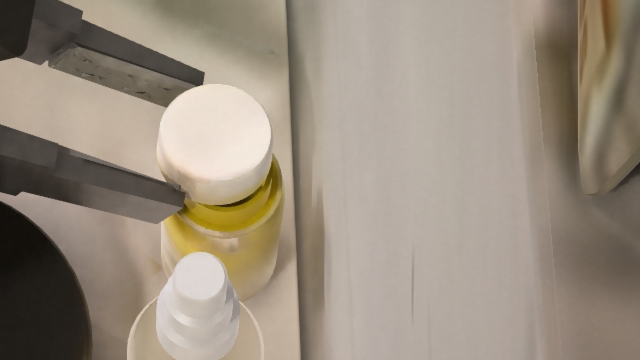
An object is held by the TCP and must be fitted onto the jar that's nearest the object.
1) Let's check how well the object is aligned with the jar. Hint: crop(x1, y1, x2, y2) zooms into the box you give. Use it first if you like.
crop(100, 60, 310, 270)
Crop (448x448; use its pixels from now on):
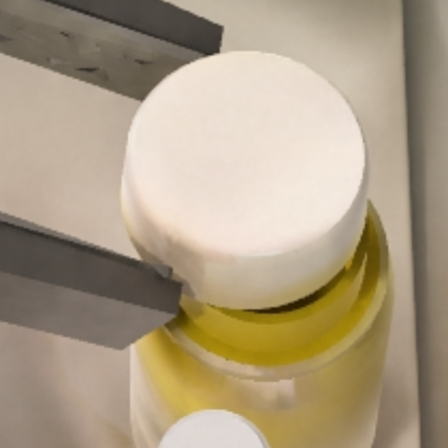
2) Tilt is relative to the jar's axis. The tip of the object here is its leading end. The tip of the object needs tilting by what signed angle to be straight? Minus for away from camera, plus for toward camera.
-6°
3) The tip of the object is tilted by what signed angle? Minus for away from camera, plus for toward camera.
+6°
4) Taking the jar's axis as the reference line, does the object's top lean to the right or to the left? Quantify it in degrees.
right, 1 degree
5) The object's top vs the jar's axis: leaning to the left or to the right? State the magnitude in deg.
right, 1 degree
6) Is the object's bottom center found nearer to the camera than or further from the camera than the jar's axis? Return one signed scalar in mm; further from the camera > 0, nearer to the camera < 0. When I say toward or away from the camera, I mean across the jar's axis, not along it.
1.2
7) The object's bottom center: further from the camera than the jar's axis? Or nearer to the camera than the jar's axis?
further
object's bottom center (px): [243, 204]
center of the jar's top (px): [268, 229]
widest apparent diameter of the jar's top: 201 px
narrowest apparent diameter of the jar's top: 186 px
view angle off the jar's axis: 21 degrees
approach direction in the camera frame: [-0.06, 0.36, 0.93]
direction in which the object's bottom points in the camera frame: [-0.09, 0.45, 0.89]
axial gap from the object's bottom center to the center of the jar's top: 5.2 mm
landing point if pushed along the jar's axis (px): [242, 218]
